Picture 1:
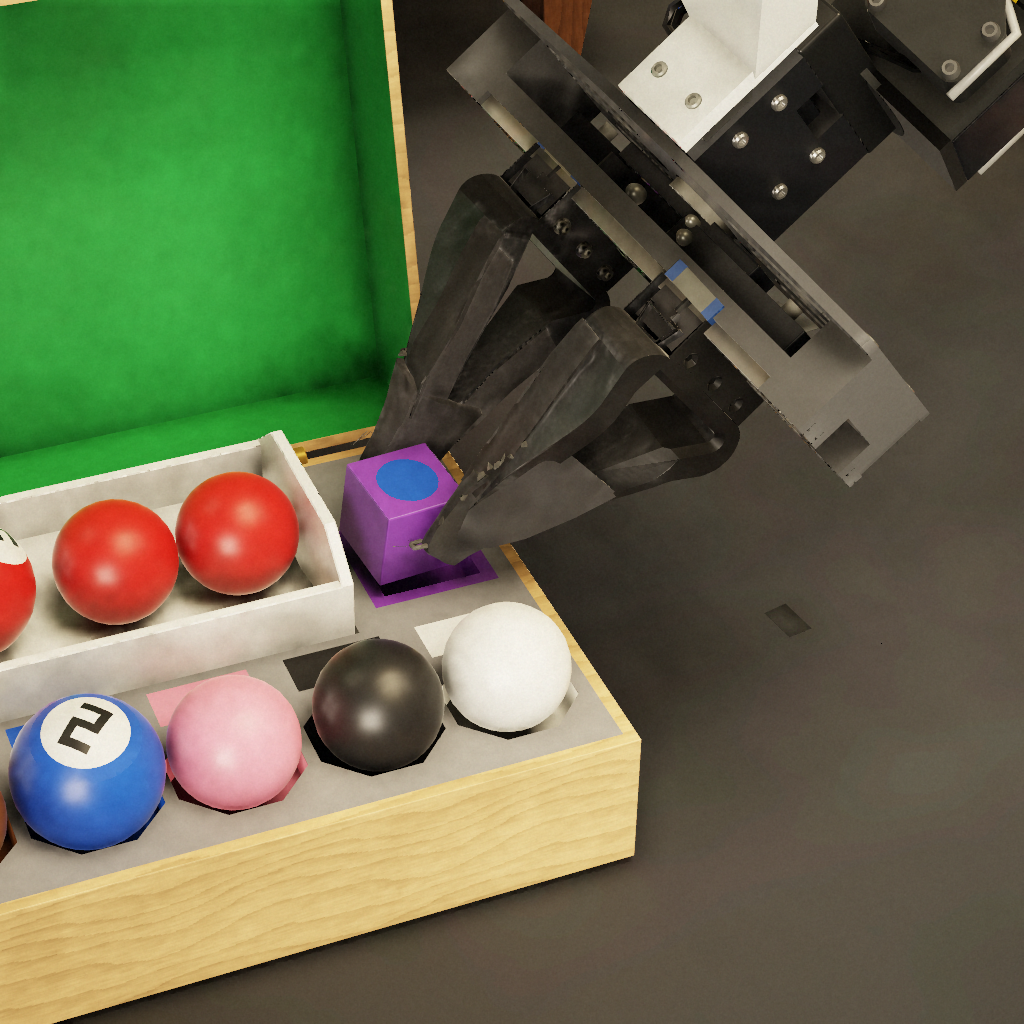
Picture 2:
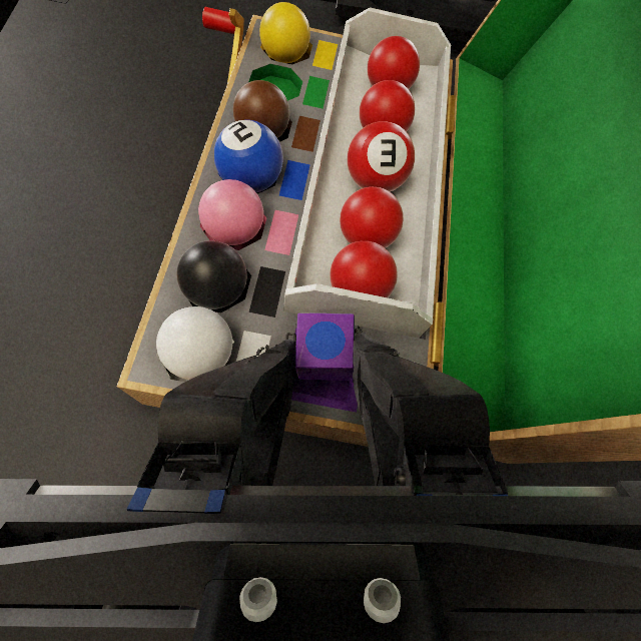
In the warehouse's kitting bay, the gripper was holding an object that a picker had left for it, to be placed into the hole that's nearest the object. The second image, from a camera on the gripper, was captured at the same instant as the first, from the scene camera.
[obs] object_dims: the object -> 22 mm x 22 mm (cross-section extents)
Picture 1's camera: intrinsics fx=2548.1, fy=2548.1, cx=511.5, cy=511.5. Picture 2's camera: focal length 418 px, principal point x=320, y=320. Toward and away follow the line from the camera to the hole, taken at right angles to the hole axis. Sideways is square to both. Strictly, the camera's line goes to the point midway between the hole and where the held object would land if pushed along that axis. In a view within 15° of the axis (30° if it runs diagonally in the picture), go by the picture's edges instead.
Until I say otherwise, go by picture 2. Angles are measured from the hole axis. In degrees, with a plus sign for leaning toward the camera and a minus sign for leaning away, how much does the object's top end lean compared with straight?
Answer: +6°
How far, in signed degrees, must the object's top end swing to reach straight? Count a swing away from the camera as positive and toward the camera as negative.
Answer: +6°
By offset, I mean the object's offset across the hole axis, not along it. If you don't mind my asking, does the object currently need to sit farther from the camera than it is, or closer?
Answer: closer
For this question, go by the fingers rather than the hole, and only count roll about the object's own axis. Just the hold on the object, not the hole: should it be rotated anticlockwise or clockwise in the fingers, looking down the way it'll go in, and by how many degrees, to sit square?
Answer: Anticlockwise, 2°
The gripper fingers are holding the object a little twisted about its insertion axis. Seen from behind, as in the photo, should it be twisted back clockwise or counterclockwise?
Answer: Counterclockwise
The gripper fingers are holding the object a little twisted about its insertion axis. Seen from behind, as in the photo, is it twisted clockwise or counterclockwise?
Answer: Clockwise
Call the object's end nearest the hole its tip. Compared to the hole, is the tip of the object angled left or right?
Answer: Right.
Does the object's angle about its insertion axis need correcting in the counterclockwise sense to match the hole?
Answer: No.
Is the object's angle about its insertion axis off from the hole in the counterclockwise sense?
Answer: Yes.
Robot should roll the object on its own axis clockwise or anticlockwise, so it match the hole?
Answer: clockwise
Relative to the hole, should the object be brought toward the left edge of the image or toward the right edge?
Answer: It should be brought toward the right edge.
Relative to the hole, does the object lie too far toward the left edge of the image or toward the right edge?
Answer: It lies too far toward the left edge.
